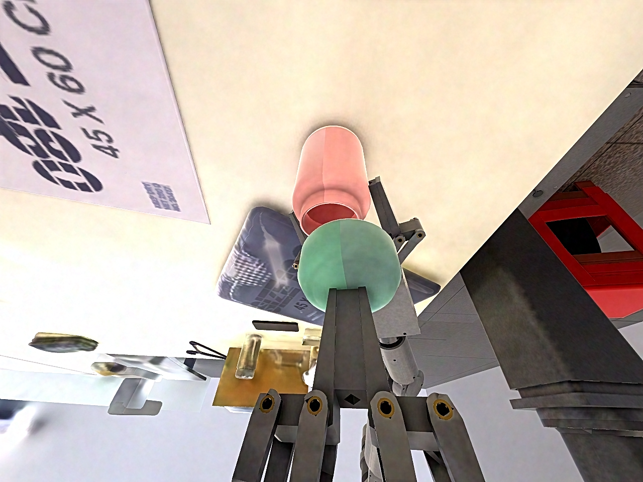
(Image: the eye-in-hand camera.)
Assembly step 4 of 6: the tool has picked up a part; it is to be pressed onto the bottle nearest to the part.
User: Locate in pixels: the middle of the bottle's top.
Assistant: (330, 223)

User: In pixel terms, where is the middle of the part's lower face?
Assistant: (347, 256)

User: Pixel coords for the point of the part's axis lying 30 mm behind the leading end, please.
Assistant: (348, 283)

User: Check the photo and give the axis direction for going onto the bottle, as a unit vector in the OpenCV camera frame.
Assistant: [0.05, -0.76, 0.64]

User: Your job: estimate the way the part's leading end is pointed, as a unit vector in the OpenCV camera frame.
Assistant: [0.08, -0.57, 0.82]

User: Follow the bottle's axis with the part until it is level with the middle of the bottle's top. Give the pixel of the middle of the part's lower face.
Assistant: (346, 222)

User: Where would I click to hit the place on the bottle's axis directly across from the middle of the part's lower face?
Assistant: (329, 257)

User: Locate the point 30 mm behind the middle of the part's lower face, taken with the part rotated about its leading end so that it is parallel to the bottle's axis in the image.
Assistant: (348, 290)

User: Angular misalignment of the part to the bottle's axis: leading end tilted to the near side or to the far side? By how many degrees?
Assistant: Far side, 15°

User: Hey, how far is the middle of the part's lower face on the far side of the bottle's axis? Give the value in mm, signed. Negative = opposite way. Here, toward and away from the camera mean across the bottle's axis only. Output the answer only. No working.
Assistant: -1
